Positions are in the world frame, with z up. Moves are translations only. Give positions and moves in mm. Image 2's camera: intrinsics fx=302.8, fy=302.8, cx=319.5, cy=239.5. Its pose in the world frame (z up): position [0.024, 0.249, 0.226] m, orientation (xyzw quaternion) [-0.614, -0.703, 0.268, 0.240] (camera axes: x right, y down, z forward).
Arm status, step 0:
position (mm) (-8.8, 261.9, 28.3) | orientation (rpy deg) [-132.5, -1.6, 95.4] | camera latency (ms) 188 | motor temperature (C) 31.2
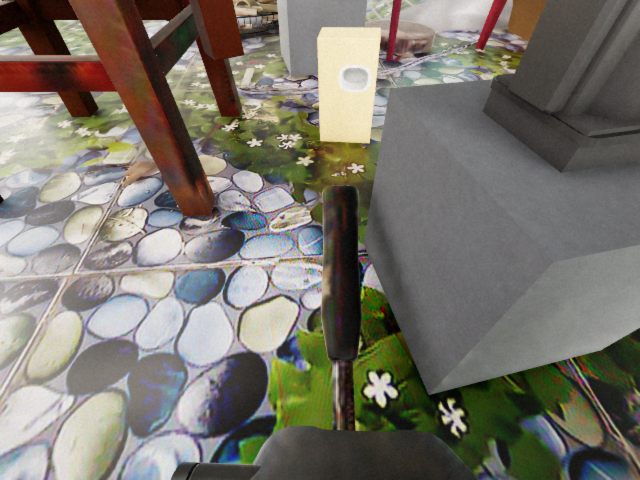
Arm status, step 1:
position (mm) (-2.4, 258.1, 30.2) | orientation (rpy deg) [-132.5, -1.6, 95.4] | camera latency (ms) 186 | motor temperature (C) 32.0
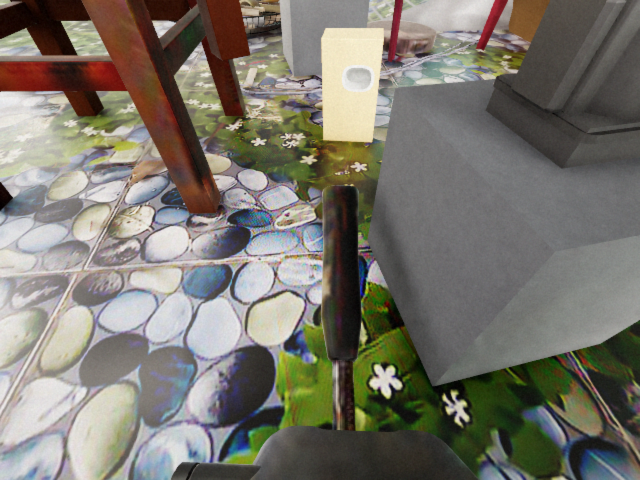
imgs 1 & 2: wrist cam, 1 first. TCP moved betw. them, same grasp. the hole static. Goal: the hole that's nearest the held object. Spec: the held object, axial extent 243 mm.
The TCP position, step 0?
(-8.8, 261.9, 28.3)
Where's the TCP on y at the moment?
258.1 mm
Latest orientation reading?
[-132.5, -1.6, 95.4]
